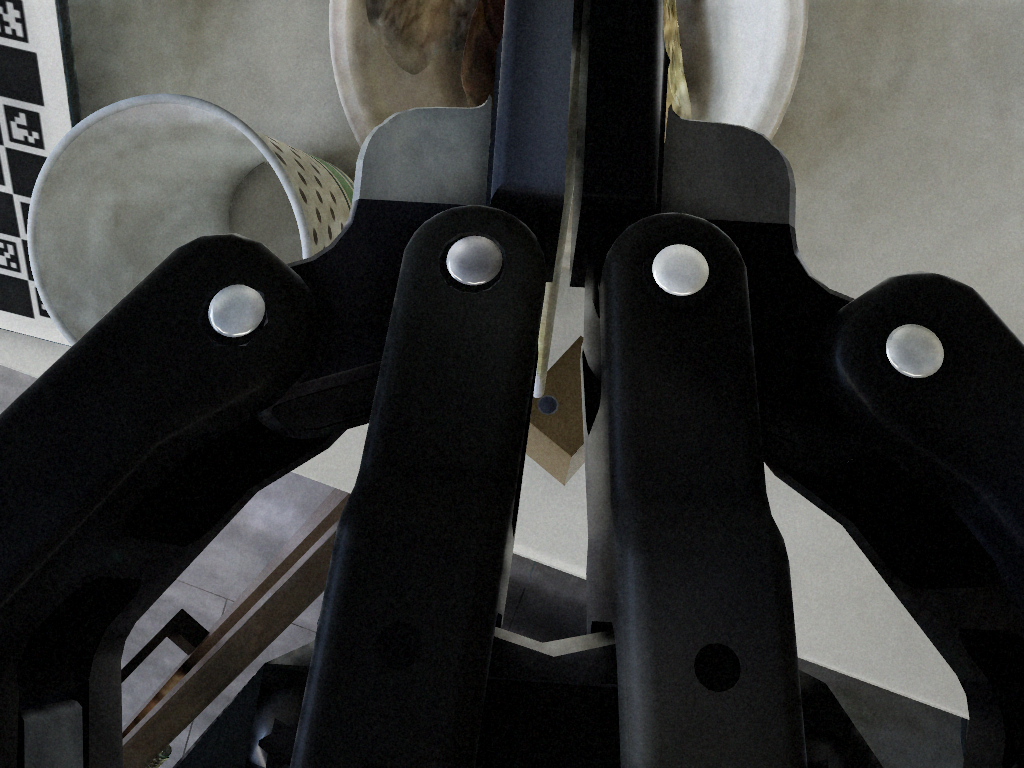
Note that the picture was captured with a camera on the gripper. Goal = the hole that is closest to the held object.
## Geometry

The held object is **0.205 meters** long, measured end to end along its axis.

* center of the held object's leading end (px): (537, 391)
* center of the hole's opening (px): (547, 404)
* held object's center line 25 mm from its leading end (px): (539, 369)
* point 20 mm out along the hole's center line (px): (550, 383)
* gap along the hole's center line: 0.021 m
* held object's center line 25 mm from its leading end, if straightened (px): (540, 361)
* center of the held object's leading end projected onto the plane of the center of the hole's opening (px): (535, 413)
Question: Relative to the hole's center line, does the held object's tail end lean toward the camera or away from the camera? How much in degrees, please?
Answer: 6° toward
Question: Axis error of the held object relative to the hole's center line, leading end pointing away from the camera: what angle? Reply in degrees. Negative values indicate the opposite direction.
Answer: 6
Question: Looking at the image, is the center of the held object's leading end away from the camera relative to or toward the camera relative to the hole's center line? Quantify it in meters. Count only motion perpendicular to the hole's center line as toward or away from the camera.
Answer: 0.004 m toward
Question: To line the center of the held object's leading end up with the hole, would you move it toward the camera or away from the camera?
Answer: away
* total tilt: 6°
